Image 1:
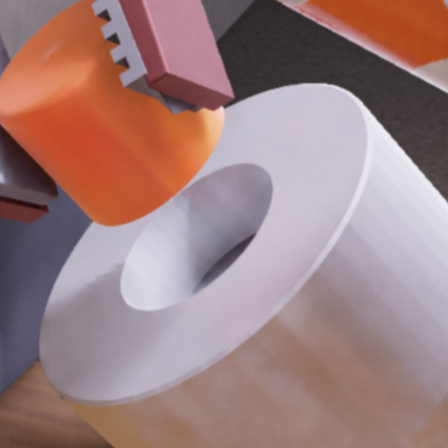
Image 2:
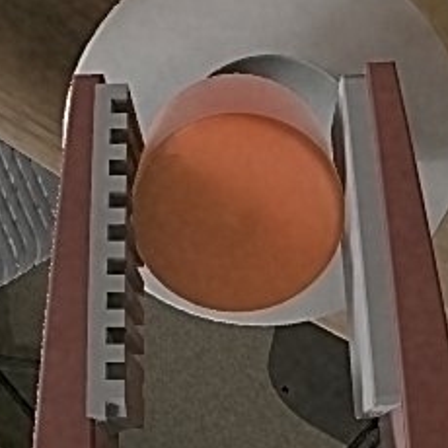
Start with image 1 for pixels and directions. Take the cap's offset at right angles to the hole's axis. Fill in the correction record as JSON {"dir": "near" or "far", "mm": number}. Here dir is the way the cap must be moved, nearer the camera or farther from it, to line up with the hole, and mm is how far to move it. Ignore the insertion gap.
{"dir": "far", "mm": 5.2}

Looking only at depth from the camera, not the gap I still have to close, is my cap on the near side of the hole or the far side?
It's on the near side.

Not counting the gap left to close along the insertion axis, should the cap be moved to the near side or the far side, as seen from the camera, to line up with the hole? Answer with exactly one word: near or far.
far

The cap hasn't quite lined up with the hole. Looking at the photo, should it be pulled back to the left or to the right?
It should be pulled back to the left.
